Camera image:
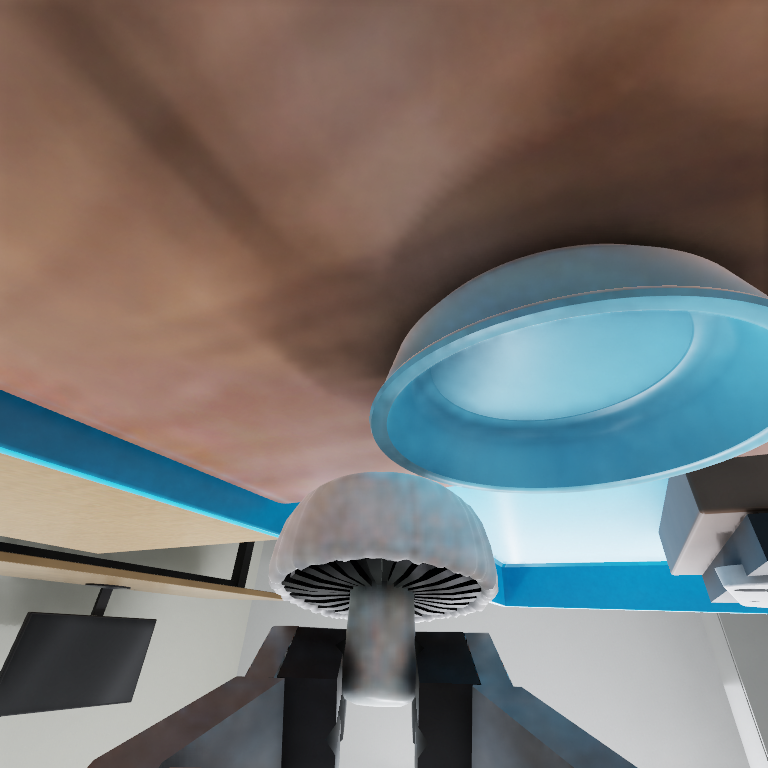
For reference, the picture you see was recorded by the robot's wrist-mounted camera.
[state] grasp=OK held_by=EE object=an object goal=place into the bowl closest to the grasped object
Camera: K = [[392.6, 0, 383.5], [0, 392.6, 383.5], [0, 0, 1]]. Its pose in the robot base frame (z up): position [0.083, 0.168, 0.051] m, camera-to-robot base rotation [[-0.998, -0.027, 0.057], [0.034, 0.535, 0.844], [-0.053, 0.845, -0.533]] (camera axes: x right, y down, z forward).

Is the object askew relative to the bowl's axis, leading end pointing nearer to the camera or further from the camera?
Further
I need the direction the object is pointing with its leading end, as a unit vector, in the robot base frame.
[0.02, 0.19, -0.98]
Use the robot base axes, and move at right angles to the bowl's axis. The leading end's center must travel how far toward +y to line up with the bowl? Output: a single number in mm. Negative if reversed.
-24.2
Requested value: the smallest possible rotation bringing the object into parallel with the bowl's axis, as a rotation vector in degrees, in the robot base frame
[-11, 1, 0]
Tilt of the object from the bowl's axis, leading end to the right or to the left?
Left
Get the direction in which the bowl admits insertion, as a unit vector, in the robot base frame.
[0.00, 0.00, -1.00]
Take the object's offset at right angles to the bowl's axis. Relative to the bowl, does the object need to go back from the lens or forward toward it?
Forward toward the lens, 18.6 mm.
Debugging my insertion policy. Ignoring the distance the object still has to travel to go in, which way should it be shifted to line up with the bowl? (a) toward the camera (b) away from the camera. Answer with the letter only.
a
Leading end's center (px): [385, 506]
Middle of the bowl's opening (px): [563, 435]
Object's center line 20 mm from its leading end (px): [381, 602]
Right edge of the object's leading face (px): [463, 503]
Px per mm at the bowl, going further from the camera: 2.5
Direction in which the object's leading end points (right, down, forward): [0.04, -0.73, 0.68]
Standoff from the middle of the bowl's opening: 8.2 mm
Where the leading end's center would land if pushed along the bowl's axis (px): [387, 473]
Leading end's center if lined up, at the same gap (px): [572, 478]
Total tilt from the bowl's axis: 11°
